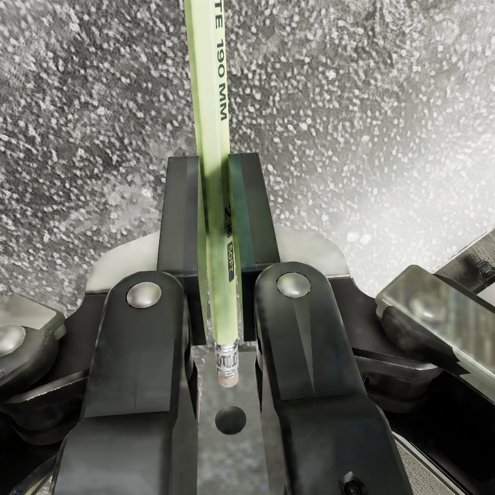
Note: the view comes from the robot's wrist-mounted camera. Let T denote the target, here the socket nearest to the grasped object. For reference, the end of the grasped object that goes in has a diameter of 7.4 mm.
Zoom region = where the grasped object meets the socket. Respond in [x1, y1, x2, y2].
[120, 235, 380, 495]
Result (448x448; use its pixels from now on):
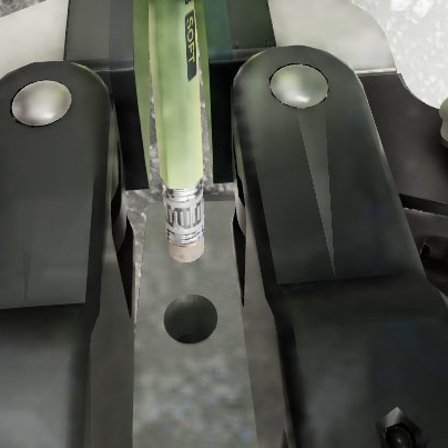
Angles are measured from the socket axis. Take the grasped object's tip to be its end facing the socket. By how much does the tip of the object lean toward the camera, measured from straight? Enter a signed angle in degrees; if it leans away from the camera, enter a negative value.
4°
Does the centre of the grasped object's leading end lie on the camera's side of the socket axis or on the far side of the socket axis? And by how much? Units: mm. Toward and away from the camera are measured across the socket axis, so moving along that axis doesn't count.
Camera's side, 6.8 mm
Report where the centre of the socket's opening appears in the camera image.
(190, 318)
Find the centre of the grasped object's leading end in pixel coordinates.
(186, 249)
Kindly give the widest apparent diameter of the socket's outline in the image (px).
54 px
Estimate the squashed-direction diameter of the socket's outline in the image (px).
49 px
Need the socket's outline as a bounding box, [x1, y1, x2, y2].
[163, 294, 217, 343]
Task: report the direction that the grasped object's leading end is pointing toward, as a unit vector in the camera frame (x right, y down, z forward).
[0.02, 0.84, 0.54]
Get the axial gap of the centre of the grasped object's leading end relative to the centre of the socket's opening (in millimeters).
34.5 mm
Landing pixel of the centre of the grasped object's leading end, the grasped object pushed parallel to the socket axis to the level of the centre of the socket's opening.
(194, 346)
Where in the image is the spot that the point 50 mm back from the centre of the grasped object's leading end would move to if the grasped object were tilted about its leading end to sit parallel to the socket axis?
(170, 45)
